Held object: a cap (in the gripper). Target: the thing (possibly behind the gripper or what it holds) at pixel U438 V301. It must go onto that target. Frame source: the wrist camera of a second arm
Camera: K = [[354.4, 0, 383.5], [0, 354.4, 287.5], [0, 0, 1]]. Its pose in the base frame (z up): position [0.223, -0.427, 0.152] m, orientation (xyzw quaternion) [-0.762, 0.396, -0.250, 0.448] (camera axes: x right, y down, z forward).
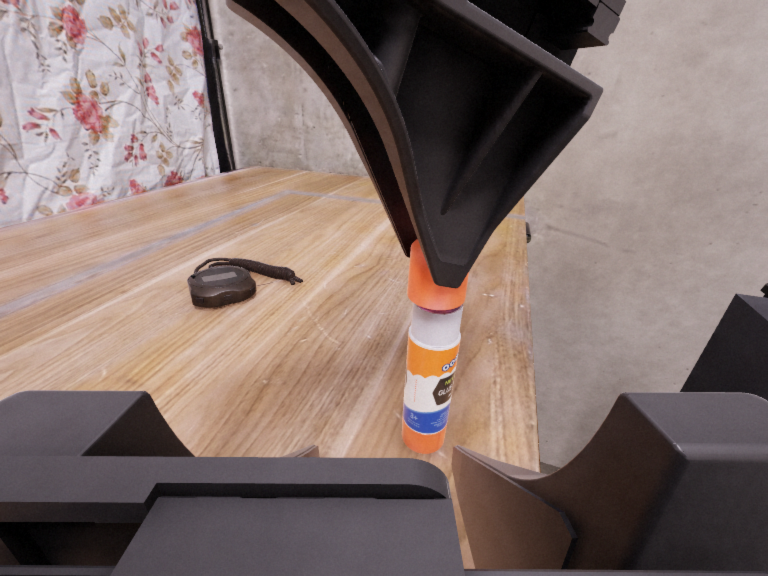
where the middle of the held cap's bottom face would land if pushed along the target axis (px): (434, 306)
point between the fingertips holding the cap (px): (430, 272)
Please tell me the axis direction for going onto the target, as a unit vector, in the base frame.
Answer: [0.00, 0.00, -1.00]
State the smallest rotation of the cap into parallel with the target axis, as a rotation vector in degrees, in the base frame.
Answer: [0, 1, 0]
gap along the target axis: 6.6 mm
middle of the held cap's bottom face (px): (435, 294)
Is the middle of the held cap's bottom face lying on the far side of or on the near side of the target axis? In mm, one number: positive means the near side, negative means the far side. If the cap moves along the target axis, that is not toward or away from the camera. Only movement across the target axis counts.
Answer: +5.9
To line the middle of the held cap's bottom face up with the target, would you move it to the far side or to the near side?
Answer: far side
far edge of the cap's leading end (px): (437, 281)
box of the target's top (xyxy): [413, 289, 463, 314]
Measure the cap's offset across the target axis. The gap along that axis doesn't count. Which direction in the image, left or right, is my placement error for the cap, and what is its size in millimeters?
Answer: Left, 1.4 mm
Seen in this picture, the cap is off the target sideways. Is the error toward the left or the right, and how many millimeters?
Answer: Toward the left, 1.4 mm
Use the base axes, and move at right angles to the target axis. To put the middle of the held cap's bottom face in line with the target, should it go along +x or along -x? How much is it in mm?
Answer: +x, 6.0 mm
